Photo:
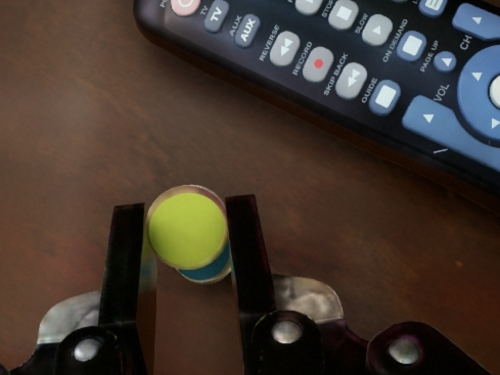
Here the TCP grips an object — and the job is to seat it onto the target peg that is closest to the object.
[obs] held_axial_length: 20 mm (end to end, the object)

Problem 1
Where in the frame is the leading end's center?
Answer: [191, 222]
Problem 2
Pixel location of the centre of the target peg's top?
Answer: [202, 246]
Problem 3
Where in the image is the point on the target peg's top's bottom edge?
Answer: [202, 281]
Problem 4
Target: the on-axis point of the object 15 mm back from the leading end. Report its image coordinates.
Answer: [188, 226]
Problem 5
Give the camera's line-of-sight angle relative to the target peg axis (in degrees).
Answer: 6.1 degrees
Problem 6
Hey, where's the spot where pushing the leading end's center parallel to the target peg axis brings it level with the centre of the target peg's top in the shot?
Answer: [193, 228]
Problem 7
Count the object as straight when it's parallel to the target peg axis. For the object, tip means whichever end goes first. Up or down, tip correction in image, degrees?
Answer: Down 11.4°
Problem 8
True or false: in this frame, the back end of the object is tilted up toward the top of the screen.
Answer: False
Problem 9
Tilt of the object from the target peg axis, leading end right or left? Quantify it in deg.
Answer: left, 0.4 degrees
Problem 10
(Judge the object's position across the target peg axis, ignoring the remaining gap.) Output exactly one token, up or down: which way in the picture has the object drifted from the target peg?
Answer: up
